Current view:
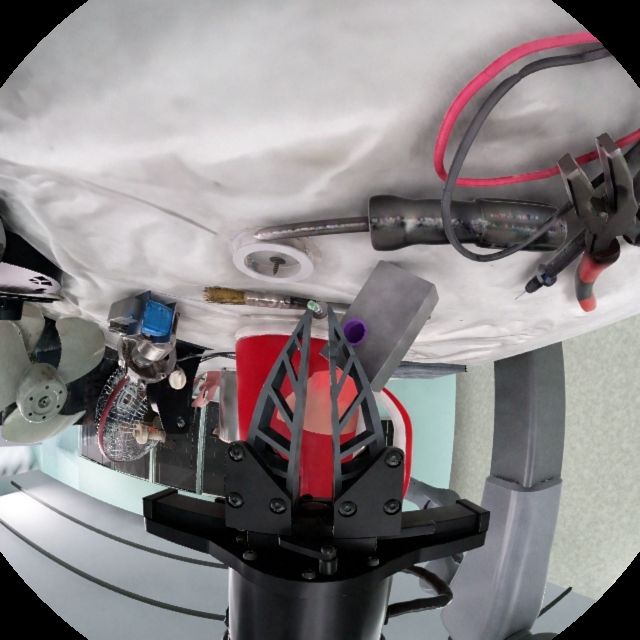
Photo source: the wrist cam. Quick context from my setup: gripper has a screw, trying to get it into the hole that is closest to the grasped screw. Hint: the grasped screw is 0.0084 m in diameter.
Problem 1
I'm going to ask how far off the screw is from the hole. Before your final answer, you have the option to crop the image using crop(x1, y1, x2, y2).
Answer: crop(290, 270, 390, 370)
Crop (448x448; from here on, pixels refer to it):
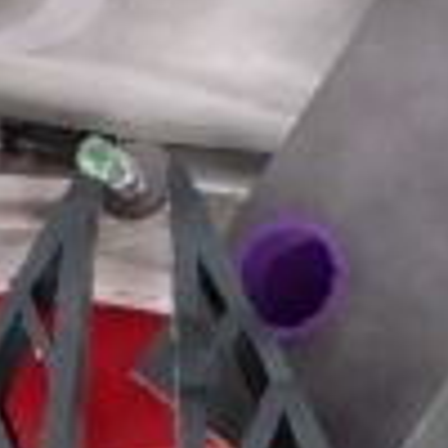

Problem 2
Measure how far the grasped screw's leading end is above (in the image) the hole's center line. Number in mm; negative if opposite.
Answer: +3.2

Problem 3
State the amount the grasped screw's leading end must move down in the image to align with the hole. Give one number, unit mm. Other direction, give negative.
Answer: +3.2

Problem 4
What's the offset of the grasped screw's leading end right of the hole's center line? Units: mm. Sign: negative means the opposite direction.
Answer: -4.3

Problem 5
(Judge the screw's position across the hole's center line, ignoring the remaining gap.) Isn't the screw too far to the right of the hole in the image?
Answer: No
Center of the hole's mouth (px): [286, 276]
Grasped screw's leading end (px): [145, 187]
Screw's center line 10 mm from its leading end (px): [87, 150]
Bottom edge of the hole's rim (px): [288, 327]
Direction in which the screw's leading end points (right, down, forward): [0.54, 0.32, 0.78]
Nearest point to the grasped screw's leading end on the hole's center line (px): [185, 211]
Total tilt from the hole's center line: 4°
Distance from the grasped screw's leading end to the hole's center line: 5.4 mm
